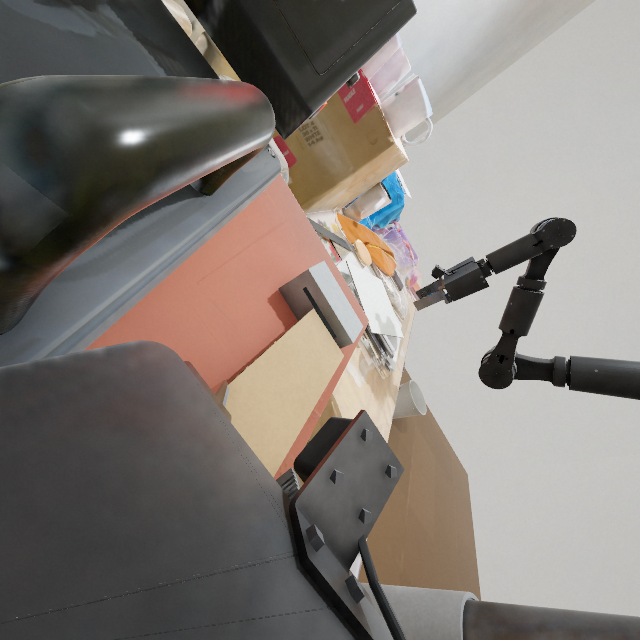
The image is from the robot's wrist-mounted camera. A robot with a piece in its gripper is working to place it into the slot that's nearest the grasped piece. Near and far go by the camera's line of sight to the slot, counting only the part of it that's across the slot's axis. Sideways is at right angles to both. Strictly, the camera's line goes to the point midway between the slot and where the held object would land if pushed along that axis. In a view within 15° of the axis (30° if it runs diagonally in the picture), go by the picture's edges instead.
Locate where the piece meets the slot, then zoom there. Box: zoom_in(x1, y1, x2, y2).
zoom_in(170, 210, 430, 470)
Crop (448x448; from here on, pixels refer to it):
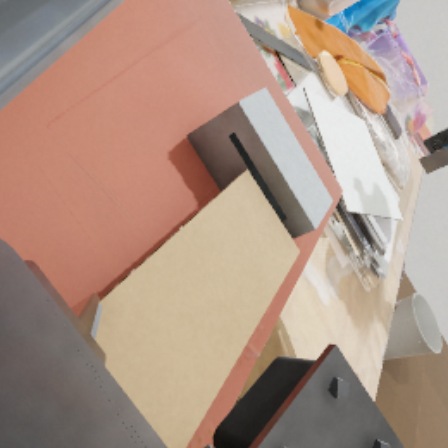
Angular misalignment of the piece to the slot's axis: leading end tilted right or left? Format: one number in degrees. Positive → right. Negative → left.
-1
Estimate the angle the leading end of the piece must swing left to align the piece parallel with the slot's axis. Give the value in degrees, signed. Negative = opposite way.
-1
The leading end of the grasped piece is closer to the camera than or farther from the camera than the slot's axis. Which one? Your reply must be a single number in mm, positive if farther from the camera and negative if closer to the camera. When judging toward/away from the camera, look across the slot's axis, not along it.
7
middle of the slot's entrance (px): [258, 177]
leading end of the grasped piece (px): [272, 211]
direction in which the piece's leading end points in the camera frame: [0.36, -0.37, 0.86]
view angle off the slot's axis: 30°
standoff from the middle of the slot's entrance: 7 mm
